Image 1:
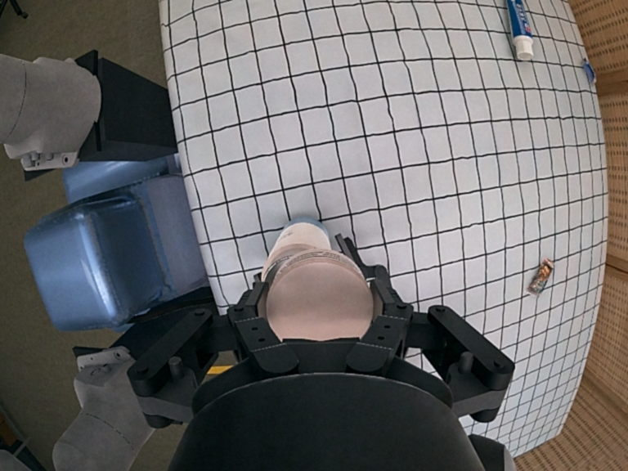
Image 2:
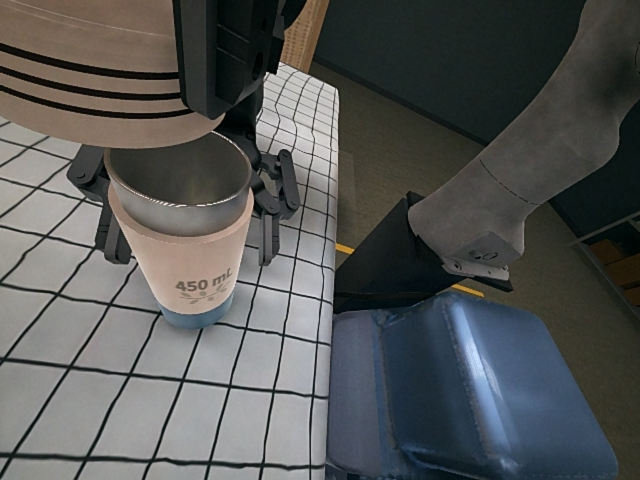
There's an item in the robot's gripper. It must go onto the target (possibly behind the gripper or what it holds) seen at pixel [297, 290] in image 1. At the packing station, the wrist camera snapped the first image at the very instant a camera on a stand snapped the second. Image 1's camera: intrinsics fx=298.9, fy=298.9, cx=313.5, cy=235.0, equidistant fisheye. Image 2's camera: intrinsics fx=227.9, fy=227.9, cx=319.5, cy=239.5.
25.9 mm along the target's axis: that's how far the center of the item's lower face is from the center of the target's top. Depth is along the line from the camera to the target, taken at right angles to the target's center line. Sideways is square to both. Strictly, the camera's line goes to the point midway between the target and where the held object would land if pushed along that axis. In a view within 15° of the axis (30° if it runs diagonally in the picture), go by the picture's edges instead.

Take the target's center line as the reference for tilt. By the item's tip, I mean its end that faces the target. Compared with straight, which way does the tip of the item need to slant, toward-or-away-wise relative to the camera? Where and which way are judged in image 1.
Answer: Toward the camera

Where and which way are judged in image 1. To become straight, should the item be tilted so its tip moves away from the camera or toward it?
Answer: It should be tilted so its tip moves toward the camera.

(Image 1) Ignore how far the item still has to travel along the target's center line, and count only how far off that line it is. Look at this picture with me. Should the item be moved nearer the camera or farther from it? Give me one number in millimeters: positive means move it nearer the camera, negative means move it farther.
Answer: -8 mm

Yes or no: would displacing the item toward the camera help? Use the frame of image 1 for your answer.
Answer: No

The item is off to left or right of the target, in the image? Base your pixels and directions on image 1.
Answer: Right
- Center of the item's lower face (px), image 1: (319, 295)
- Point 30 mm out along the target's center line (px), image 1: (295, 307)
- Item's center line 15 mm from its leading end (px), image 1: (319, 303)
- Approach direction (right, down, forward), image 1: [0.00, -0.21, 0.98]
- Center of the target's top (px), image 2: (187, 159)
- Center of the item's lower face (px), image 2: (120, 81)
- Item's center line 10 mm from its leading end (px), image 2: (109, 44)
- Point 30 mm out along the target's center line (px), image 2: (181, 86)
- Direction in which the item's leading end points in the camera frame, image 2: [-0.36, 0.52, 0.78]
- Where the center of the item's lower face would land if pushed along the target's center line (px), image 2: (138, 149)
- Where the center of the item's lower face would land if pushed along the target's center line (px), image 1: (318, 281)
